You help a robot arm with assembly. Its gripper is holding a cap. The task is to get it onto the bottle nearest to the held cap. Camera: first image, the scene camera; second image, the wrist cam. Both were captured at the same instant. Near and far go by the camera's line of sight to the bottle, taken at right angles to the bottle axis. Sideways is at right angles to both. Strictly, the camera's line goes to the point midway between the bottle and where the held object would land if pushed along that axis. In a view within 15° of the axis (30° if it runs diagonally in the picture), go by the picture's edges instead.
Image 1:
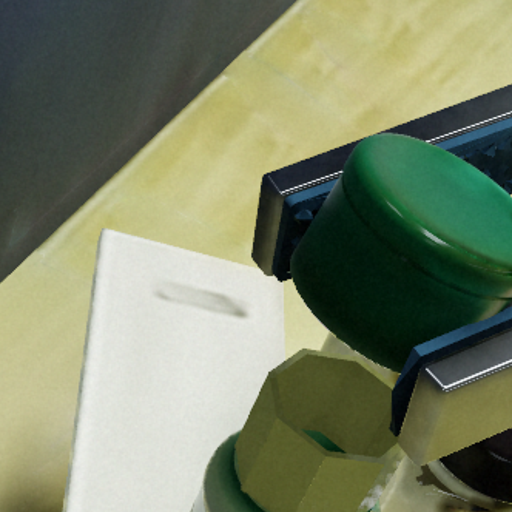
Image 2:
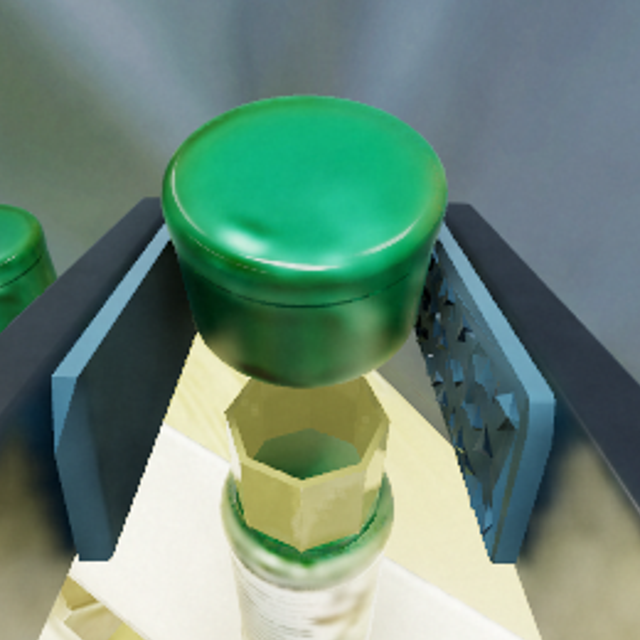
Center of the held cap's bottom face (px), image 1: (380, 309)
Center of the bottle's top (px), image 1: (342, 404)
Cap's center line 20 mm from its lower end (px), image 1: (445, 214)
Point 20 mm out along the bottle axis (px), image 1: (385, 324)
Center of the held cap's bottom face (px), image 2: (304, 293)
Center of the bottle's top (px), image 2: (306, 416)
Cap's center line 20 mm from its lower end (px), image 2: (303, 189)
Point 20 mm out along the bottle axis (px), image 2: (305, 331)
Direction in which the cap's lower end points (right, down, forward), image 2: [0.02, 0.62, 0.79]
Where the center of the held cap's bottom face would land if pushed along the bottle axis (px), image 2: (305, 399)
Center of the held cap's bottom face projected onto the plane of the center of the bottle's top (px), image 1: (327, 409)

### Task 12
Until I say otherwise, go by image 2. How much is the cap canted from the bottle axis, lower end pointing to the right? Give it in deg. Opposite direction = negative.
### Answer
0

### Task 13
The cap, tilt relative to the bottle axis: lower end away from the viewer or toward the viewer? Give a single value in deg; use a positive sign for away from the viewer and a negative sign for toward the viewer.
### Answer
11

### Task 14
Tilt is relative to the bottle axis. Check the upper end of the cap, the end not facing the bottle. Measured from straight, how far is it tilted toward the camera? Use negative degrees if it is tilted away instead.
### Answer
11°

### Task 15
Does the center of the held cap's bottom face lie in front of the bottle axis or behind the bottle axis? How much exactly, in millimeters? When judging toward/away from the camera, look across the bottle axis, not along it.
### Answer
Behind, 3.8 mm

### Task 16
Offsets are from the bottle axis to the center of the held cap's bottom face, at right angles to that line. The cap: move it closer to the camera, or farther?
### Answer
Closer
